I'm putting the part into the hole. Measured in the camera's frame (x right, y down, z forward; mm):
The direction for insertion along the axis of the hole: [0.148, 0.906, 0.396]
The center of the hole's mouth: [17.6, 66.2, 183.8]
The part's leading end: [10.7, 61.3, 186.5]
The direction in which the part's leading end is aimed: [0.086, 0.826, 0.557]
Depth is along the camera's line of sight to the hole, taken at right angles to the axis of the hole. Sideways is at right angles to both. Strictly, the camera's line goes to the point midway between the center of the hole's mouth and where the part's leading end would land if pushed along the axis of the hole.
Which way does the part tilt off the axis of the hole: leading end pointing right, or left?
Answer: Left
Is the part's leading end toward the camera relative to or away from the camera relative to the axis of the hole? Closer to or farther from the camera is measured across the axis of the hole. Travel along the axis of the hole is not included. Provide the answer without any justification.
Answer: Away
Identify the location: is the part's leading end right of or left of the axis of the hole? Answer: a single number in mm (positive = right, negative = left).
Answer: -6.1
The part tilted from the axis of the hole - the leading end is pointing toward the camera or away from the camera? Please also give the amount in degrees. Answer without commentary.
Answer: 10.5 degrees away
